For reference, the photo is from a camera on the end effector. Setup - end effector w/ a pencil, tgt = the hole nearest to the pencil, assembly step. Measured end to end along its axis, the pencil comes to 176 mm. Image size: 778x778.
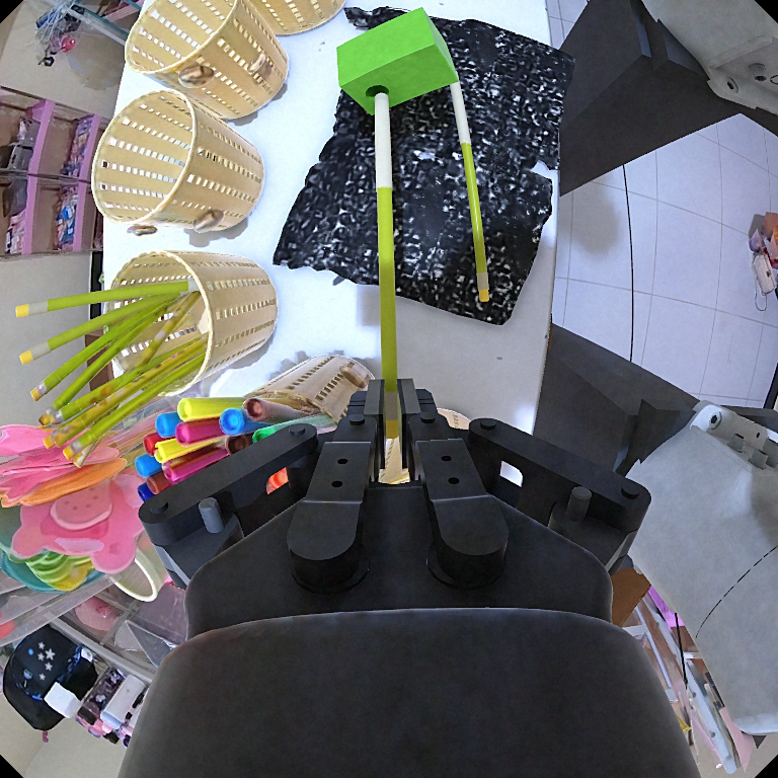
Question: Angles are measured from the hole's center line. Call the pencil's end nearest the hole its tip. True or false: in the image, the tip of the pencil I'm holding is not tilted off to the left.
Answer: True
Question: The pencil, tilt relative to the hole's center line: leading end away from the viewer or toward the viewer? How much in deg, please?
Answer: Toward, 1.6°
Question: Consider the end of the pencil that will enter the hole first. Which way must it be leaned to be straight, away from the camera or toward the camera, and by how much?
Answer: Away from the camera, 1.6°
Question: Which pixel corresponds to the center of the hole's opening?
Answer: (377, 93)
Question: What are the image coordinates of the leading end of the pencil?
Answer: (381, 95)
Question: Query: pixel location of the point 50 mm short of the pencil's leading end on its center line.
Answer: (383, 167)
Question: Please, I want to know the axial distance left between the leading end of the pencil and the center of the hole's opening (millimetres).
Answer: 2.6 mm
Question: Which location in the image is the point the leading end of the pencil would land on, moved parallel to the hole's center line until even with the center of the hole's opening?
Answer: (380, 92)
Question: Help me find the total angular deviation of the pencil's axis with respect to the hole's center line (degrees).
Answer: 4.8°
